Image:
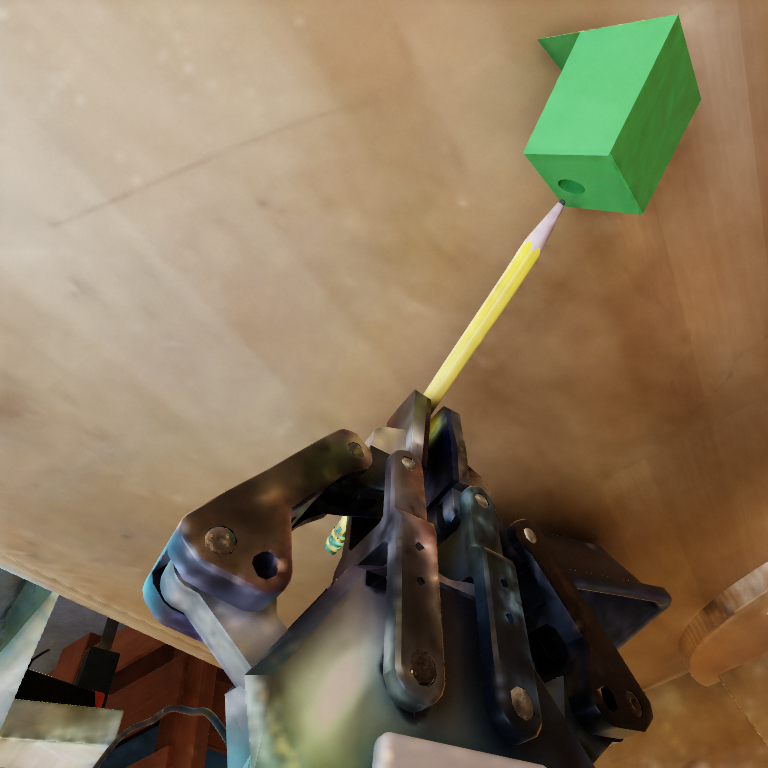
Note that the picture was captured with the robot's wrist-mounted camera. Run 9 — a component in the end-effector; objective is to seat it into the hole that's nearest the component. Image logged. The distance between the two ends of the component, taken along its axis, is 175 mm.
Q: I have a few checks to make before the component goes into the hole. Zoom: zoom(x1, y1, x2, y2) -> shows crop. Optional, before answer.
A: zoom(490, 140, 630, 280)
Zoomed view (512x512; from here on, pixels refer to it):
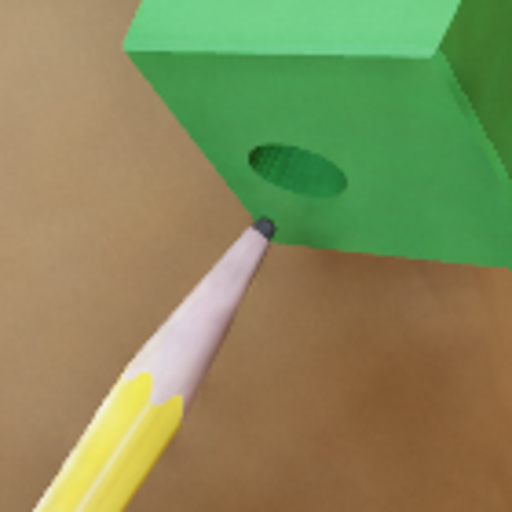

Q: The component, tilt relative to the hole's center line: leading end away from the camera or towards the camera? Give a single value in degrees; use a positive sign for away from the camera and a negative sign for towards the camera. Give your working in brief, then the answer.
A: If it were straight, the component would be seen about 68° from end-on
It's seen about 86° from end-on
Its rear end leans 86 - 68 = 18° away from the camera, so its leading end points towards the camera
Answer: -18

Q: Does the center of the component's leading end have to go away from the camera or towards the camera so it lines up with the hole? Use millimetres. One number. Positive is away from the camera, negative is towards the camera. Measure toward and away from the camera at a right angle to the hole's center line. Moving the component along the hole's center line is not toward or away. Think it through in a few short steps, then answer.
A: Leading end at [271, 218], hole at [297, 171]
Gap along the axis ≈ 2.2 mm
Pushed straight in, it lands at [283, 194]
Its miss has a component of 26.7 px away from the camera
Scale that way ≈ 5.18 px/mm
Offset = 26.7 / 5.18 = 5.2 mm
Answer: -5.2

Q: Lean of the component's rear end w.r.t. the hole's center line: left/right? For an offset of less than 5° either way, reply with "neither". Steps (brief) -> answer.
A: Leading end at [271, 218]
20 mm back along its center line: [131, 423]
If it were straight, that would be at [166, 432]
The difference has a component of 35.6 px left
At about 11.31 px/mm, that's 35.6 / 11.31 = 3.1 mm
Its rear end leans asin(3.1 / 20) = 9° that way, so its leading end points right
Answer: Left

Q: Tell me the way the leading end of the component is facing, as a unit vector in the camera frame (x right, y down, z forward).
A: [0.48, -0.78, -0.41]
